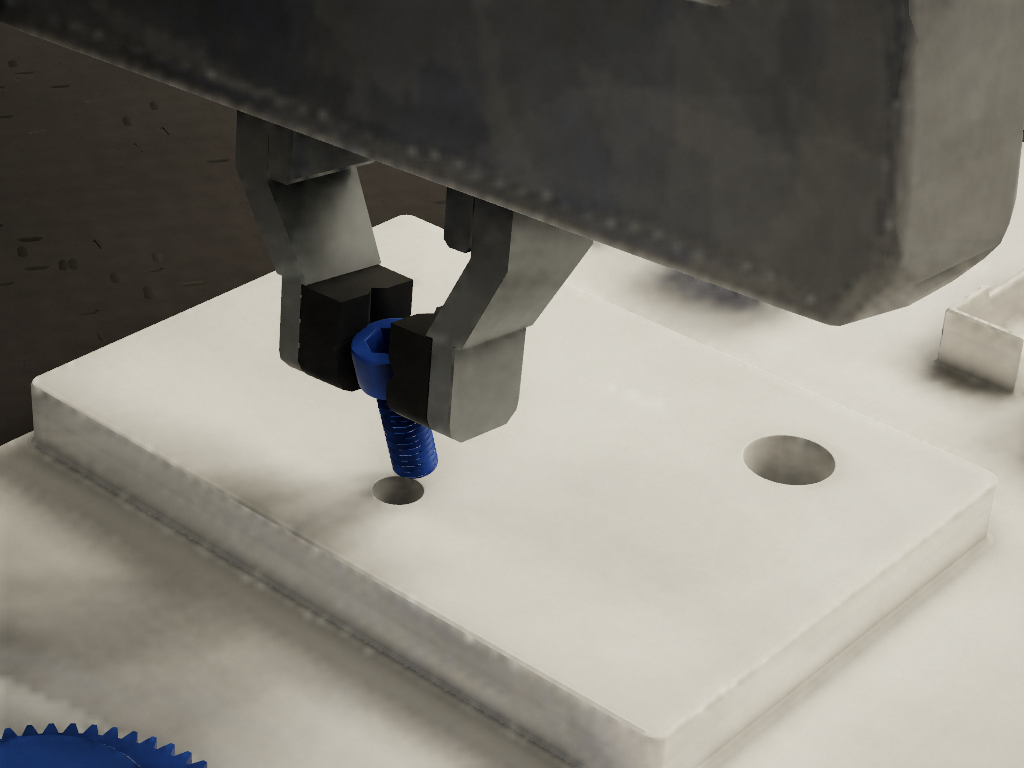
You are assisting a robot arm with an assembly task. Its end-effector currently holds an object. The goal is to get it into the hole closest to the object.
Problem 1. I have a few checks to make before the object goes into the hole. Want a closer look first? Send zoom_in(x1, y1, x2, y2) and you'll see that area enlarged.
zoom_in(320, 380, 490, 550)
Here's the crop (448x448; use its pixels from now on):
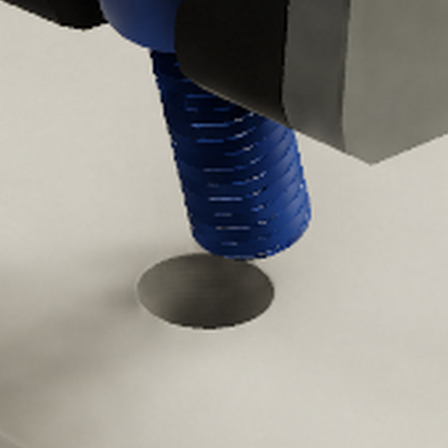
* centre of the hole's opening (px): [205, 289]
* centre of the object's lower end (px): [252, 223]
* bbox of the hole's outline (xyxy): [138, 253, 272, 326]
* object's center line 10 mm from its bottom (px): [226, 111]
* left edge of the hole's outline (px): [137, 287]
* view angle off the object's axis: 49 degrees
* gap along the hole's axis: 3.7 mm
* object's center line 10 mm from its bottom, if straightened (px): [257, 96]
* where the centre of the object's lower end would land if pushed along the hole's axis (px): [250, 269]
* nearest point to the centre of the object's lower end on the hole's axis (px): [207, 243]

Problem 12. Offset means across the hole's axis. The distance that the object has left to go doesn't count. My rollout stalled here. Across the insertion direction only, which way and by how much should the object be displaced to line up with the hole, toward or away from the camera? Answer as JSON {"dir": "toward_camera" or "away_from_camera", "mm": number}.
{"dir": "toward_camera", "mm": 2.6}

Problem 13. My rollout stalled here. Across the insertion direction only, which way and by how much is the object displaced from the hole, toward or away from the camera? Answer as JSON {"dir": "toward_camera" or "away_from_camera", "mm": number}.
{"dir": "away_from_camera", "mm": 2.6}

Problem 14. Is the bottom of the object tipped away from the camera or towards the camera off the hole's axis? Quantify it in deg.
away, 9 degrees

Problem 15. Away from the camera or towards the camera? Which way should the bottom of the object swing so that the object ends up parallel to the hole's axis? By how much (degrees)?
towards, 9 degrees
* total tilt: 14 degrees
